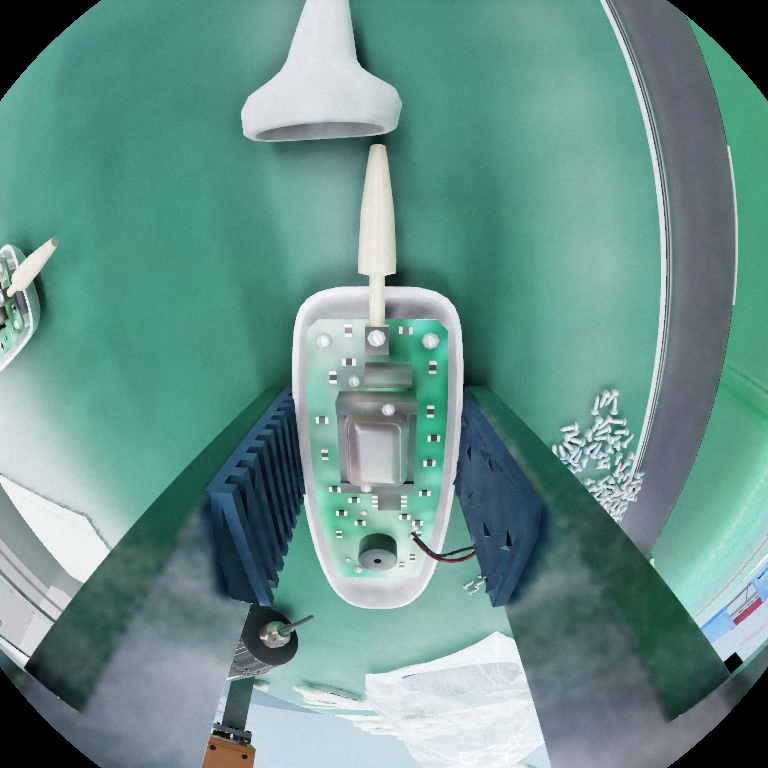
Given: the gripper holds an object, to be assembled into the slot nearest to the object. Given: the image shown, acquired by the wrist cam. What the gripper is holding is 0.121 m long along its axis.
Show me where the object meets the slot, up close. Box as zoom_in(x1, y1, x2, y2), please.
zoom_in(150, 0, 580, 430)
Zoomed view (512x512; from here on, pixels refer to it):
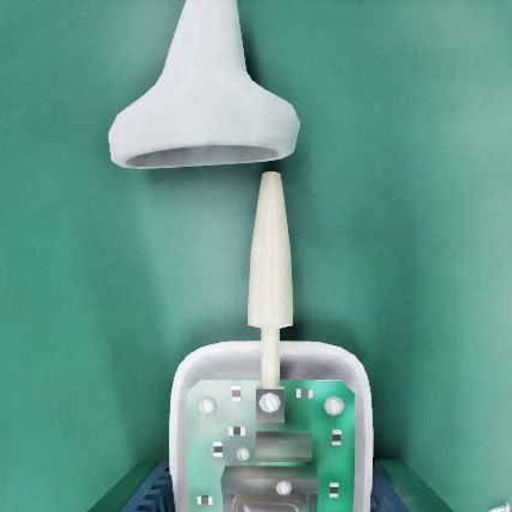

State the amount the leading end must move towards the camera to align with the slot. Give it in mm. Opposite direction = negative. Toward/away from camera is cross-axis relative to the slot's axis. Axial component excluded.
+5.6

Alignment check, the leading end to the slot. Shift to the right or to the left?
left

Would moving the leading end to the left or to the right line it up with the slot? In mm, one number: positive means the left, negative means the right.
+10.5

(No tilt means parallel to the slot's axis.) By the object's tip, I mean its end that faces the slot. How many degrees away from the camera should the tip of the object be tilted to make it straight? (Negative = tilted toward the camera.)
-9°

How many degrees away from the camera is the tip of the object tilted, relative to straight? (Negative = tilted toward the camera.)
9°
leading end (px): (271, 174)
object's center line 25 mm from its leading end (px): (270, 328)
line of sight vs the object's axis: 66 degrees
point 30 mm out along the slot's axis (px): (200, 355)
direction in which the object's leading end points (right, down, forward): [0.00, -0.95, -0.30]
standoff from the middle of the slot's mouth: 1.6 mm
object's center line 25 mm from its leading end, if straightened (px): (267, 326)
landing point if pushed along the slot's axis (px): (271, 165)
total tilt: 9 degrees
